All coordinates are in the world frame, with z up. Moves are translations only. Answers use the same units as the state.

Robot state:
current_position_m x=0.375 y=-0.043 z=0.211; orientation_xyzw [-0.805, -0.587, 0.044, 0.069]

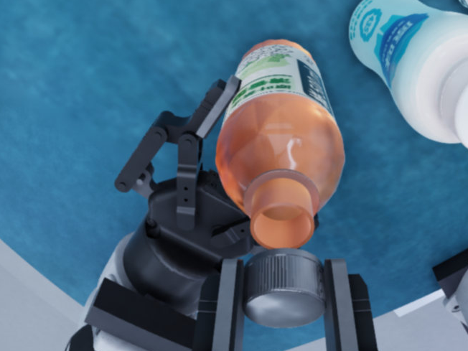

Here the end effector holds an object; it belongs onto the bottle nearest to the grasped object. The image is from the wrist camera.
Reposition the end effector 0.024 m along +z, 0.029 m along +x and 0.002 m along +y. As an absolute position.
x=0.404 y=-0.041 z=0.235
